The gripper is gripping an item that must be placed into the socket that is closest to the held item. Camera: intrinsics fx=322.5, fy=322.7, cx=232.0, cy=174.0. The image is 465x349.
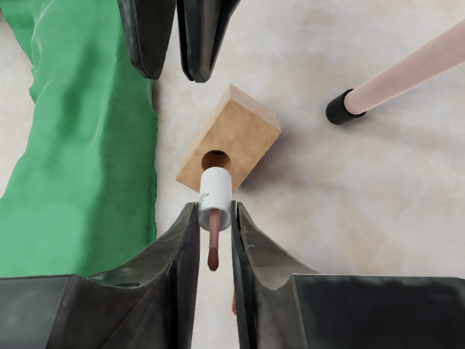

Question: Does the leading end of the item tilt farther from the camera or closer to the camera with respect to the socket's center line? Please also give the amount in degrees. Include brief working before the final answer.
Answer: Leading end at [216, 178]
50 mm back along its center line: [213, 253]
If it were straight, that would be at [210, 243]
The difference has a component of 9.8 px farther from the camera
At about 1.97 px/mm, that's 9.8 / 1.97 = 5.0 mm
Its back end leans asin(5.0 / 50) = 6° that way, so its leading end points closer to the camera
Answer: closer, 6°
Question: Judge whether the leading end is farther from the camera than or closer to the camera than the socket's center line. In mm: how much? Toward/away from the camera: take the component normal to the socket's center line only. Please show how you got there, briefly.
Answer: Leading end at [216, 178], socket at [216, 163]
Gap along the axis ≈ 23.8 mm
Pushed straight in, it lands at [218, 158]
Its miss has a component of 5.5 px closer to the camera
Scale that way ≈ 1.53 px/mm
Offset = 5.5 / 1.53 = 3.6 mm
Answer: closer, 3.6 mm
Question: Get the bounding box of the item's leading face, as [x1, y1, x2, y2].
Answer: [201, 166, 231, 190]
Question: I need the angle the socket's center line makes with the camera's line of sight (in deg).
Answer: 27°
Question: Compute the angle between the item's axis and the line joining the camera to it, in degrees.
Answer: 36°
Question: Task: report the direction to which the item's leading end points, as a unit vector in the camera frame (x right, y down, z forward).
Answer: [-0.02, -0.57, 0.82]
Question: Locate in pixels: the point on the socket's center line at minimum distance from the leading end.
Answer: [214, 184]
